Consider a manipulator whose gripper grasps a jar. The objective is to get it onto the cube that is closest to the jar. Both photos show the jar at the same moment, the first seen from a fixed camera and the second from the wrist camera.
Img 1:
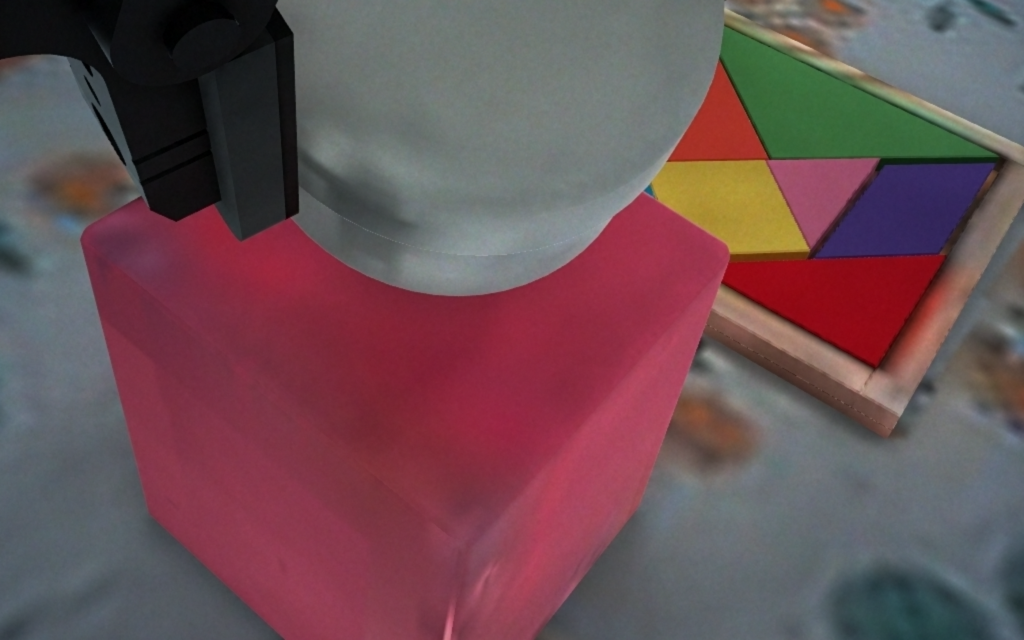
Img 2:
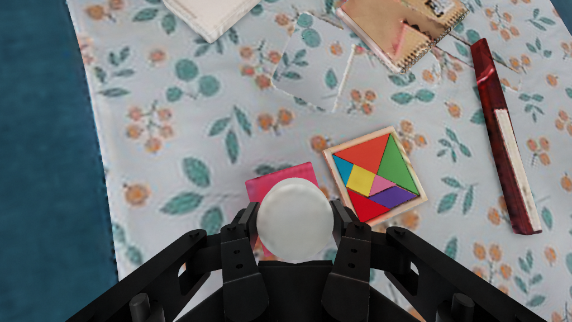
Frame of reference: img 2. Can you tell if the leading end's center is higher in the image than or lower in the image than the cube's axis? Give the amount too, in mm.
Lower, 0.2 mm
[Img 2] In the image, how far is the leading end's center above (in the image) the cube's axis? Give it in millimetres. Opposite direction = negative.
-0.2
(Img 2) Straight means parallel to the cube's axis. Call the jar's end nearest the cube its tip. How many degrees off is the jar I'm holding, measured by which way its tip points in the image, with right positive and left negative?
10°
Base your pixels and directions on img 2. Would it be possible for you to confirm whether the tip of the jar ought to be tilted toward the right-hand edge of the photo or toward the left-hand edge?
It ought to be tilted toward the left-hand edge.
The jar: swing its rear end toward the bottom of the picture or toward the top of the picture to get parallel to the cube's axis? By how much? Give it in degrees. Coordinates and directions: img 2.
Up, 20 degrees
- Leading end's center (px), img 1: [444, 107]
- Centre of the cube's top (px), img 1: [428, 240]
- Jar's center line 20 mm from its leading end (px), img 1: [462, 15]
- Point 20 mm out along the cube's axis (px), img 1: [439, 130]
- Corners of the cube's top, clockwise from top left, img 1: [64, 227], [408, 40], [760, 253], [460, 548]
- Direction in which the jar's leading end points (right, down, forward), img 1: [-0.16, 0.32, 0.93]
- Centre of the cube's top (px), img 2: [289, 206]
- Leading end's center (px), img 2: [294, 207]
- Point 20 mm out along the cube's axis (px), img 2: [293, 207]
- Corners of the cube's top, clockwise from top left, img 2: [243, 179], [311, 160], [334, 232], [264, 257]
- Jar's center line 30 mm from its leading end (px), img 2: [294, 224]
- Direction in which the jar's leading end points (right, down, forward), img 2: [0.04, -0.16, 0.99]
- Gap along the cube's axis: 23.7 mm
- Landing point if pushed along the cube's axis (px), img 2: [289, 206]
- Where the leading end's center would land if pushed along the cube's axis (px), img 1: [431, 240]
